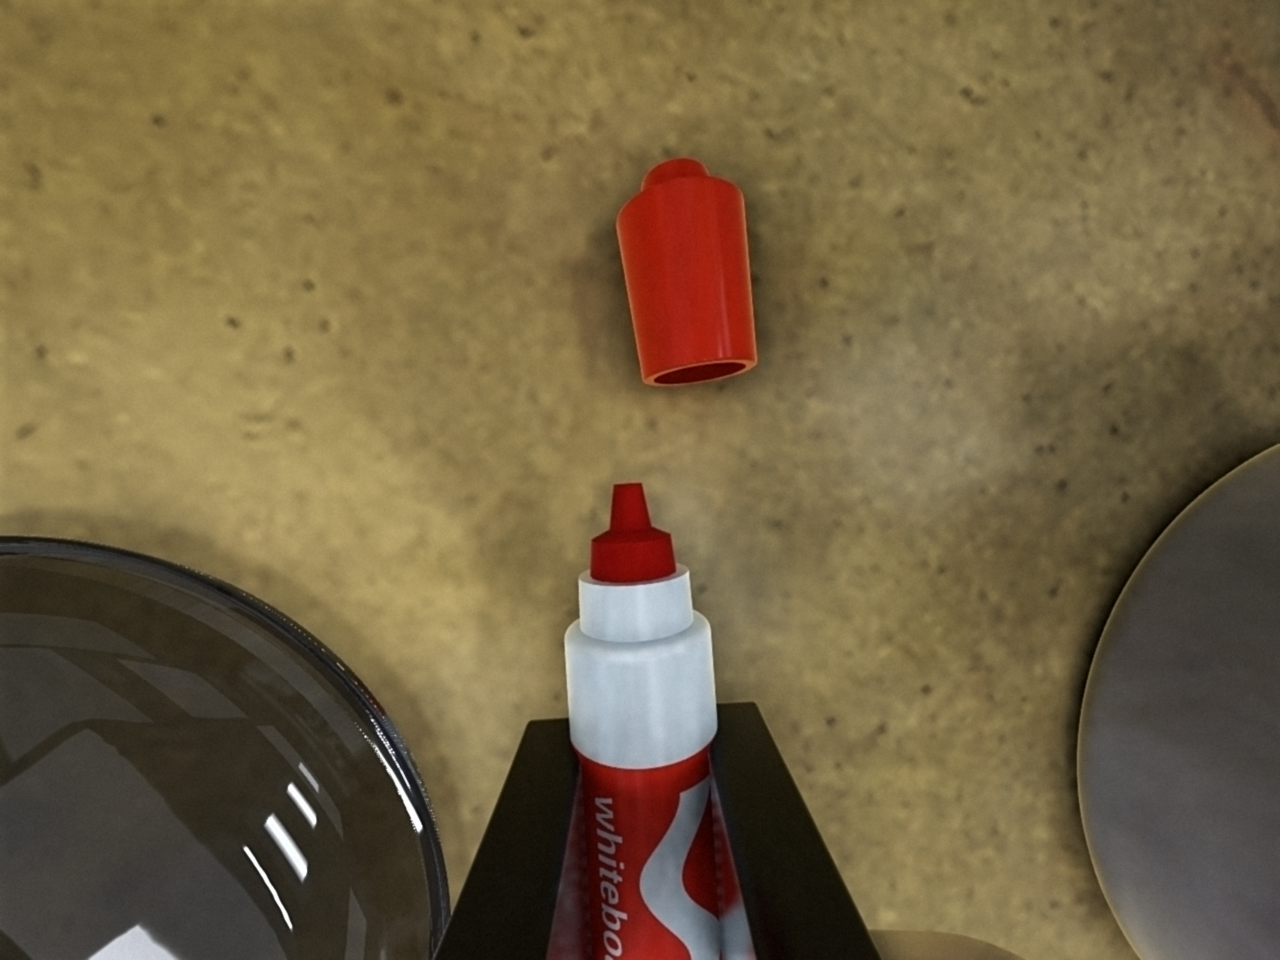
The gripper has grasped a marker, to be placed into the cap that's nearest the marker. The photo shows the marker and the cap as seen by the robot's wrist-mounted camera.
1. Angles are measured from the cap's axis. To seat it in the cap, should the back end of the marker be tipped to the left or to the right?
right
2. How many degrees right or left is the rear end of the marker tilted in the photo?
3.7° left.
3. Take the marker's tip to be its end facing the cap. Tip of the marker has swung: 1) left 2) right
2
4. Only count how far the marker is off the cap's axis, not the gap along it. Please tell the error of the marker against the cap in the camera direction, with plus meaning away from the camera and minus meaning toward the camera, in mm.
-16.1 mm
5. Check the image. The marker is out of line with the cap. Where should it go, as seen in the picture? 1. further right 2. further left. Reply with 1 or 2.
1
